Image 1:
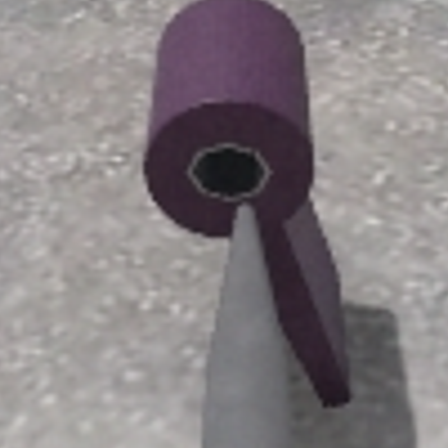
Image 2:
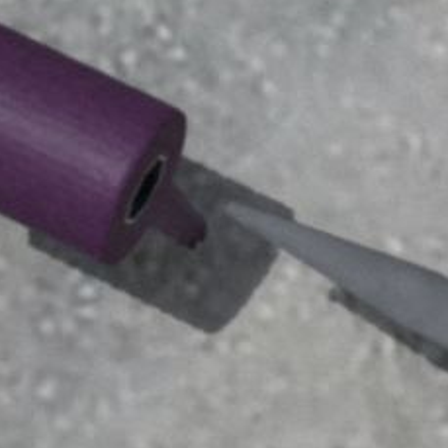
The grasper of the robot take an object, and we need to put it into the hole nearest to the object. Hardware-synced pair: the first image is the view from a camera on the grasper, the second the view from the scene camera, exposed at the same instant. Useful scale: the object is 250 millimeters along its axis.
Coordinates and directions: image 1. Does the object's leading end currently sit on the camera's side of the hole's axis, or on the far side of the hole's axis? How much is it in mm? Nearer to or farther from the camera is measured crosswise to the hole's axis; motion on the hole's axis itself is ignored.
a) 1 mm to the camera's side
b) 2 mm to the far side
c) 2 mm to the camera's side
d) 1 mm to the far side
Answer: c
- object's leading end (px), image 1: [245, 211]
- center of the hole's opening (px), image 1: [229, 172]
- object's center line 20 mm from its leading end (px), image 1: [245, 330]
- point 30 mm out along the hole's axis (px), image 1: [226, 341]
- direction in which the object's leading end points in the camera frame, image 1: [0.00, -0.52, 0.86]
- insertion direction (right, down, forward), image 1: [0.00, -0.51, 0.86]
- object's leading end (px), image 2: [229, 206]
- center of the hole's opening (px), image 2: [145, 189]
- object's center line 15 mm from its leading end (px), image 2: [341, 261]
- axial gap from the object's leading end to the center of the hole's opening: 10 mm
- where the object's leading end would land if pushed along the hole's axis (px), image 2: [153, 169]
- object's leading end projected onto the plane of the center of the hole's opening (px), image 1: [245, 160]
